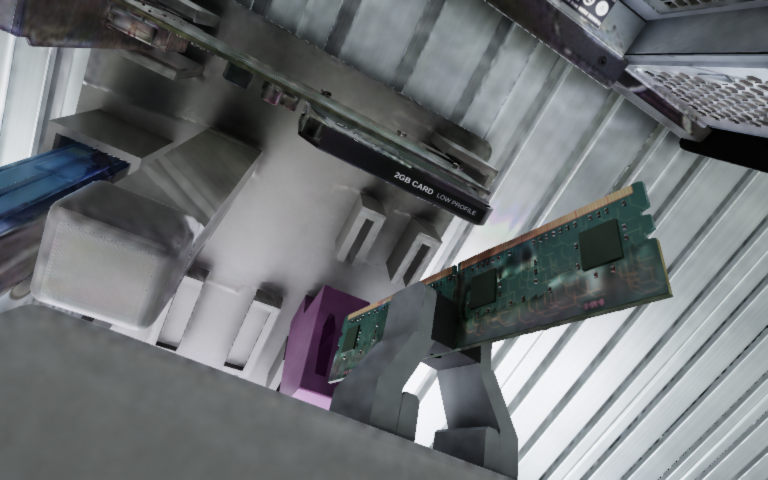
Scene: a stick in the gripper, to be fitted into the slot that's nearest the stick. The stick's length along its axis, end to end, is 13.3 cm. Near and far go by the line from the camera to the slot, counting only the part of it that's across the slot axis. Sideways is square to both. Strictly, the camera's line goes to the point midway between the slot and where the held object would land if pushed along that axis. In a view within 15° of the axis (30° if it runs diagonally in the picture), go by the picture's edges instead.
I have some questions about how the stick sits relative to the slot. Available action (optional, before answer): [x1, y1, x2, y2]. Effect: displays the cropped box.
[40, 30, 490, 480]
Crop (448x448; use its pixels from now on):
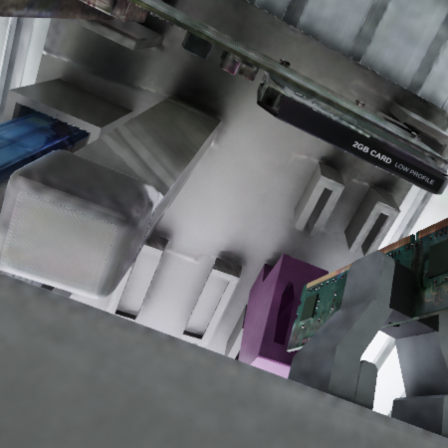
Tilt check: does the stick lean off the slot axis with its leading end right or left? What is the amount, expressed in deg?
14 deg left
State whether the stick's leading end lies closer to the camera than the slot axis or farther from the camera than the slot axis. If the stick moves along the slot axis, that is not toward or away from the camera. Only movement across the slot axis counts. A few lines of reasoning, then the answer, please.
Leading end at (296, 316), slot at (285, 311)
Gap along the axis ≈ 17.1 mm
Pushed straight in, it lands at (282, 332)
Its miss has a component of 17.6 px closer to the camera
Scale that way ≈ 1.81 px/mm
Offset = 17.6 / 1.81 = 9.7 mm
Answer: closer
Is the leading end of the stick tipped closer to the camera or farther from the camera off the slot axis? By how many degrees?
6 deg farther
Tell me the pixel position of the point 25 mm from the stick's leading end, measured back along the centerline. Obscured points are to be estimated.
(328, 305)
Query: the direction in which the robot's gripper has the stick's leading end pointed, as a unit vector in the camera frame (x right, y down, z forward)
[-0.59, 0.37, 0.71]
